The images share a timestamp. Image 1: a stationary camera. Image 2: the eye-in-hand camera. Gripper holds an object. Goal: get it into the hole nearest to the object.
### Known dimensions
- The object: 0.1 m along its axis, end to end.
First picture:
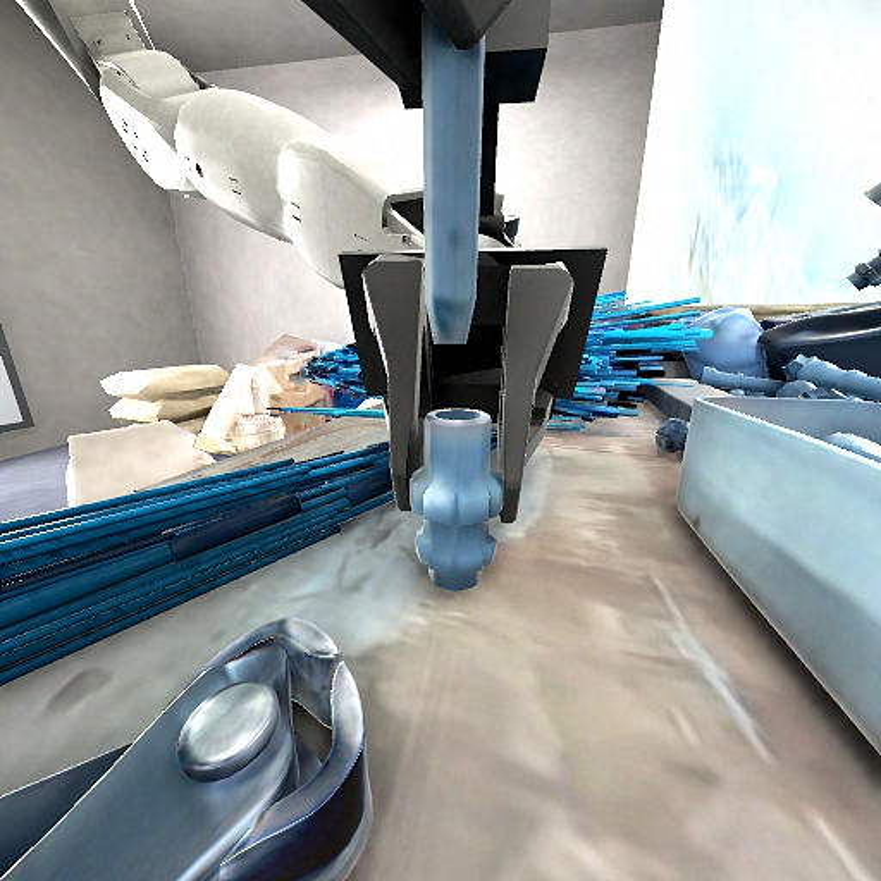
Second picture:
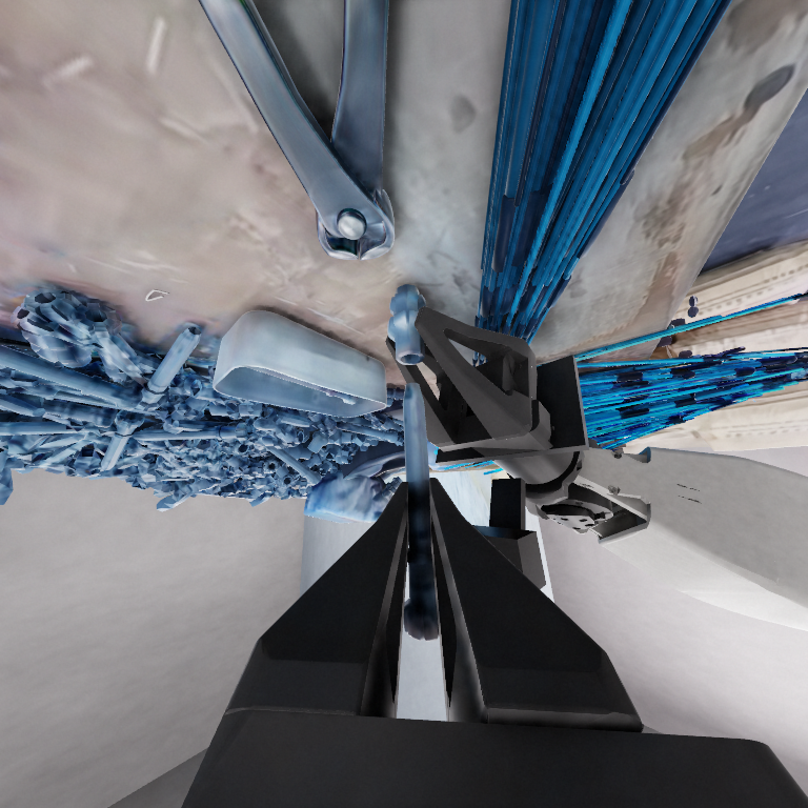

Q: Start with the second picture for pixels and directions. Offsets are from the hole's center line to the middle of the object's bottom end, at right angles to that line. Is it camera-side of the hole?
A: Yes.
